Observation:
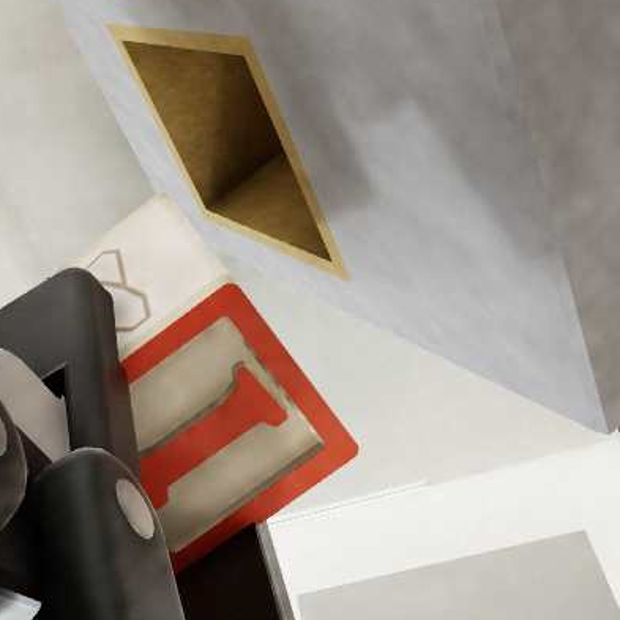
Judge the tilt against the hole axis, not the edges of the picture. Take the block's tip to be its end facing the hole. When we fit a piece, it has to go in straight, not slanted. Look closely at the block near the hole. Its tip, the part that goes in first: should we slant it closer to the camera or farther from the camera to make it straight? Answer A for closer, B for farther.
B
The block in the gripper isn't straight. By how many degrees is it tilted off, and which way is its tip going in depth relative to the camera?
17°, tip toward the camera
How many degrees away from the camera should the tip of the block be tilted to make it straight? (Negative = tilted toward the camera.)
17°
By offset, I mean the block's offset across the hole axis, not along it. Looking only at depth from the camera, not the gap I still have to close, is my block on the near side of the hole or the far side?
It's on the near side.
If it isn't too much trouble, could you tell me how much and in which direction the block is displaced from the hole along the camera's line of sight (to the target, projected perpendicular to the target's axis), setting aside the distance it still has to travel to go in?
10.1 mm toward the camera
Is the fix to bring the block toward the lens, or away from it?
Away from the lens, 10.1 mm.
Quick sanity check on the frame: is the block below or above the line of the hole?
Below
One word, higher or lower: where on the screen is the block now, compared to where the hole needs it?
lower
